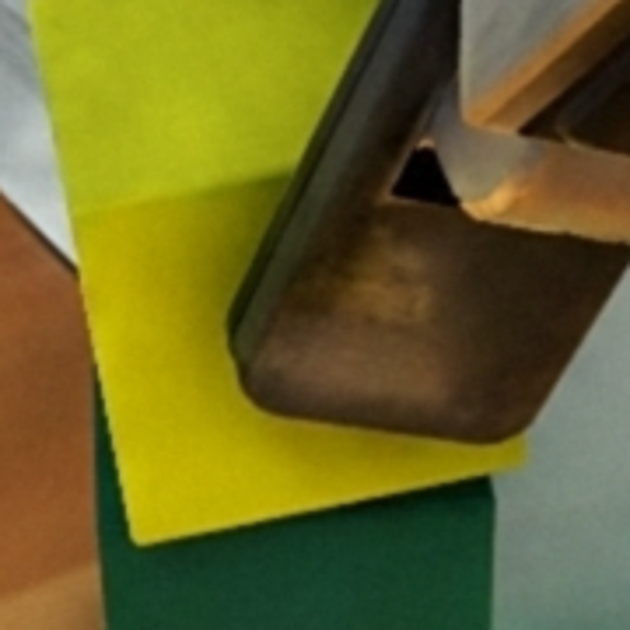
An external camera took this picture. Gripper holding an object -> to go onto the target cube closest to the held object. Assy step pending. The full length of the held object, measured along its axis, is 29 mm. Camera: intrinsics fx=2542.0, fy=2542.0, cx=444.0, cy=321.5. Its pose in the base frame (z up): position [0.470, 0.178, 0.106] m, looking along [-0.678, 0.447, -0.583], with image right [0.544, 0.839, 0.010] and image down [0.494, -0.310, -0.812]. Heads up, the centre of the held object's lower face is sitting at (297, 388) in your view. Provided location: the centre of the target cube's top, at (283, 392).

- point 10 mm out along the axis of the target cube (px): (280, 285)

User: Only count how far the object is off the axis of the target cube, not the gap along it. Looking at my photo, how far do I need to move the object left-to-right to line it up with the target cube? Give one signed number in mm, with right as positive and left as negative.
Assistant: -1 mm

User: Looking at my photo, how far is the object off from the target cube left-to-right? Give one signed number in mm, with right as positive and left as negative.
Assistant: +1 mm
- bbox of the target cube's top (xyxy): [89, 273, 500, 529]
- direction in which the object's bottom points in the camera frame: [0.07, 0.79, 0.60]

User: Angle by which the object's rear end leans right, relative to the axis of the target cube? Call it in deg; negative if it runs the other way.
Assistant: -4.8

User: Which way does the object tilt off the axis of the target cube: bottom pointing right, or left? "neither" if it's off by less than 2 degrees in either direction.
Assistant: right

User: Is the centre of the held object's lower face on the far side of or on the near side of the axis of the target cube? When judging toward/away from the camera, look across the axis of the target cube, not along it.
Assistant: near side

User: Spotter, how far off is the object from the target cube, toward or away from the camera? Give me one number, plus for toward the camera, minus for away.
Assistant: +2 mm

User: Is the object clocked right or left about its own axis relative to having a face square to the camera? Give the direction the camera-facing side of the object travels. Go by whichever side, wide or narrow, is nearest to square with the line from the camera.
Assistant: right
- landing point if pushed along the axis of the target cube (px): (298, 407)
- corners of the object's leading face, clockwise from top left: (87, 313), (439, 245), (530, 469), (134, 551)

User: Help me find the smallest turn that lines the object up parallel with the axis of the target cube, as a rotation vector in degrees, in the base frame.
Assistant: [-5, 1, 0]
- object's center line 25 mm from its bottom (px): (259, 108)
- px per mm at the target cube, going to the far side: 7.9

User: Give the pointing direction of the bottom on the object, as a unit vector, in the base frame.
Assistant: [0.02, 0.08, -1.00]

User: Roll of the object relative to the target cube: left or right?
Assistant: right

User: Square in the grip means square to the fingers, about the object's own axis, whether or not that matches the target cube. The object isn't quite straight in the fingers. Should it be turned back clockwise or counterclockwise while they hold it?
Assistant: It should be turned back clockwise, 2.7 degrees.

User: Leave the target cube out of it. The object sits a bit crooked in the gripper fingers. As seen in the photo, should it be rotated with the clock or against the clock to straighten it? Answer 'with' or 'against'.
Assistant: with

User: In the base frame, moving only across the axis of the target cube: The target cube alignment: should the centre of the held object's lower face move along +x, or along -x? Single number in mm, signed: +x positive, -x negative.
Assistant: -2
